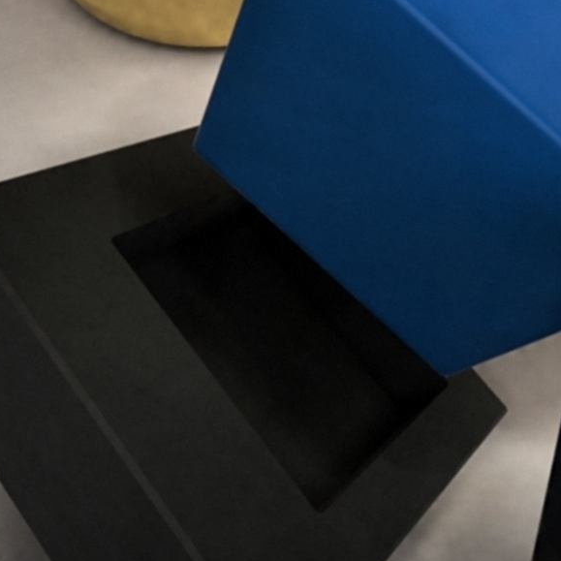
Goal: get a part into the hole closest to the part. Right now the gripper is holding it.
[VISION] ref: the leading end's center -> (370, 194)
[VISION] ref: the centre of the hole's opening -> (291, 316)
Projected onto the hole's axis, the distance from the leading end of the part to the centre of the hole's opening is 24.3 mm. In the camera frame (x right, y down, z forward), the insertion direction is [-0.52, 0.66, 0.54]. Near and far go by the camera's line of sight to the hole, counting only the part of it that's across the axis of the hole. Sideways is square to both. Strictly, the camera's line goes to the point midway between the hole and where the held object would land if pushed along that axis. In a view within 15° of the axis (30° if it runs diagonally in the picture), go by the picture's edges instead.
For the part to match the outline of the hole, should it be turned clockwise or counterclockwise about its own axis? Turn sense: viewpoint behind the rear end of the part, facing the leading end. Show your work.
Across its leading end, its midline runs from (258, 94) to (484, 296)
Matched to the hole, that would run from (278, 84) to (471, 314)
So it's rolled about 14° counterclockwise
Answer: clockwise

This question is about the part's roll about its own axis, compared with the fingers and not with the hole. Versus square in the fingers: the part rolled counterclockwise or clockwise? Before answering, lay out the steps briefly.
Across its leading end, its midline runs from (258, 94) to (484, 296)
Square in the fingers, that would run from (276, 85) to (472, 312)
So it's rolled about 13° counterclockwise
Answer: counterclockwise

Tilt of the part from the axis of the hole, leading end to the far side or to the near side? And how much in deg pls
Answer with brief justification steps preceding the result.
Leading end at (370, 194)
20 mm back along its center line: (476, 82)
If it were straight, that would be at (474, 78)
The difference has a component of 1.9 px to the near side
At about 3.61 px/mm, that's 1.9 / 3.61 = 0.5 mm
Its rear end leans asin(0.5 / 20) = 1° that way, so its leading end points to the far side
Answer: far side, 1 degree

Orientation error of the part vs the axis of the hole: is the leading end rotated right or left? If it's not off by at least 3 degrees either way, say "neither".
neither

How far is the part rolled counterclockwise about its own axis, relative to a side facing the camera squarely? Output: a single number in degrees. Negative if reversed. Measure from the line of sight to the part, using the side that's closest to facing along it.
3

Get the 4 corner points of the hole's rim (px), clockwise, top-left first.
(108, 238), (271, 174), (450, 384), (319, 516)

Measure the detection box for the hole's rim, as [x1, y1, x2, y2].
[108, 174, 450, 516]

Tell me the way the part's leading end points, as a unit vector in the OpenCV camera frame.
[-0.53, 0.64, 0.56]

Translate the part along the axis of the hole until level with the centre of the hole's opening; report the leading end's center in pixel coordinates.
(270, 305)

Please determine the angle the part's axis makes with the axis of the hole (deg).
2 degrees
